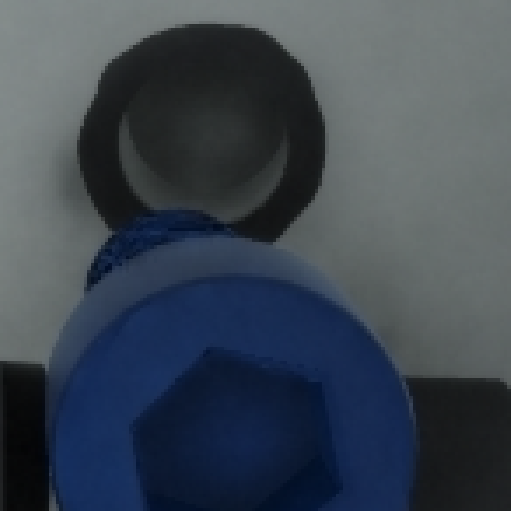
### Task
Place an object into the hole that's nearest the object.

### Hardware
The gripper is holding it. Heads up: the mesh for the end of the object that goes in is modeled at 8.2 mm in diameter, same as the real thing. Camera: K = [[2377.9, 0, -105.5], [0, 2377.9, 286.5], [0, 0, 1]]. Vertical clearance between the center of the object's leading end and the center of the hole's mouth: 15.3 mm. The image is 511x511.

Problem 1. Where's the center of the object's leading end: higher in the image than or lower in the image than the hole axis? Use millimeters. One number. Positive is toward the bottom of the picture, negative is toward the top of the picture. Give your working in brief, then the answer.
Leading end at [172, 294], hole at [202, 145]
Gap along the axis ≈ 15.3 mm
Pushed straight in, it lands at [182, 225]
Its miss has a component of 80.9 px toward the bottom of the picture
Scale that way ≈ 18.82 px/mm
Offset = 80.9 / 18.82 = 4.3 mm
Answer: +4.3
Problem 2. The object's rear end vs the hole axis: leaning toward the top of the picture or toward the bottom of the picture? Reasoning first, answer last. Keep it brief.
Leading end at [172, 294]
20 mm back along its center line: [205, 395]
If it were straight, that would be at [155, 416]
The difference has a component of 22.2 px toward the top of the picture
At about 25.24 px/mm, that's 22.2 / 25.24 = 0.9 mm
Its rear end leans asin(0.9 / 20) = 3° that way, so its leading end points toward the bottom of the picture
Answer: Up
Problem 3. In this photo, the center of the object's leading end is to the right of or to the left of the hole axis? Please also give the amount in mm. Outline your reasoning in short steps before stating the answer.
Leading end at [172, 294], hole at [202, 145]
Gap along the axis ≈ 15.3 mm
Pushed straight in, it lands at [182, 225]
Its miss has a component of 17.9 px to the left
Scale that way ≈ 19.3 px/mm
Offset = 17.9 / 19.3 = 0.9 mm
Answer: Left, 0.9 mm
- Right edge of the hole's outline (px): [289, 147]
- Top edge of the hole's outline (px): [205, 60]
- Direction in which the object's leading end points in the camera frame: [0.05, -0.19, 0.98]
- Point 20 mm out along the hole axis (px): [193, 224]
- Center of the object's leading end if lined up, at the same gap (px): [195, 203]
